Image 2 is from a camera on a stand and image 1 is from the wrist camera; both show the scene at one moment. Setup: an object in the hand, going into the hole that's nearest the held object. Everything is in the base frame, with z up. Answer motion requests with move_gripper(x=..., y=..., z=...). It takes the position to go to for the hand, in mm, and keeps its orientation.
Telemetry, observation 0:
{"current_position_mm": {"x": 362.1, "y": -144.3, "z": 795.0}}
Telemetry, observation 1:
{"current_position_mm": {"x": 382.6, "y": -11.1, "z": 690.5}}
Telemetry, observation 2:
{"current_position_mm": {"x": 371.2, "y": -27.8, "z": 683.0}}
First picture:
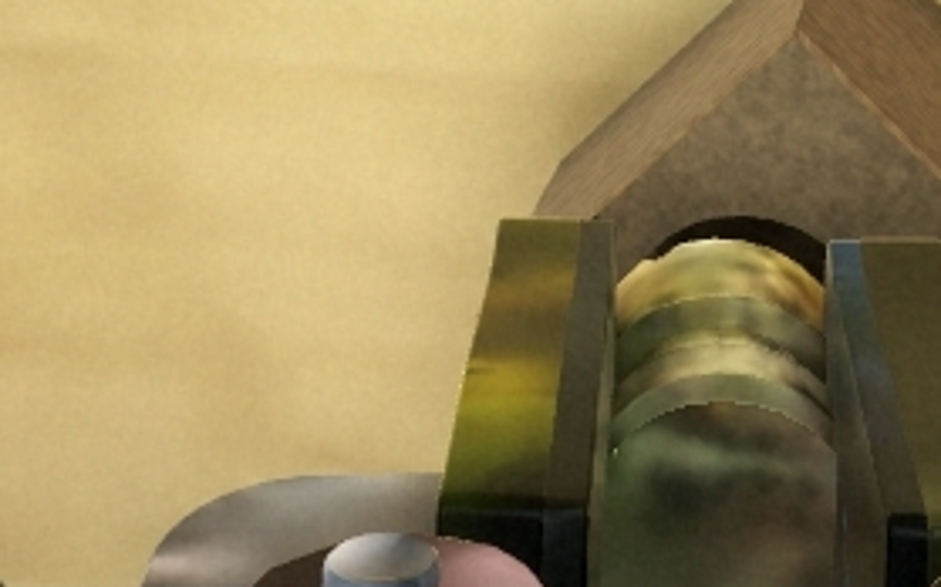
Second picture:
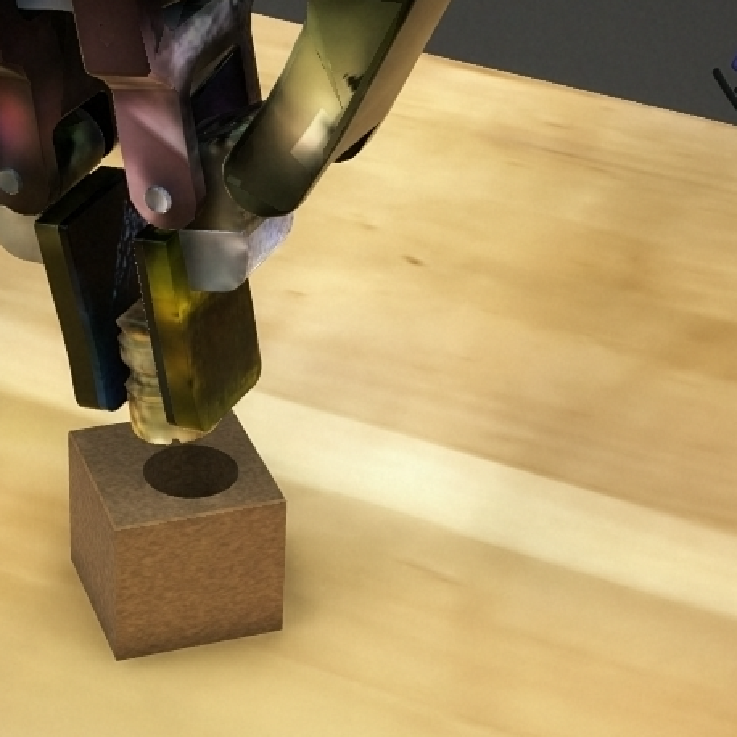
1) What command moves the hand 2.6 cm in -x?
move_gripper(x=345.2, y=-27.8, z=683.0)
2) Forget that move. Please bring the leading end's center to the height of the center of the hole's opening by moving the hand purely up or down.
move_gripper(x=371.2, y=-27.8, z=670.6)
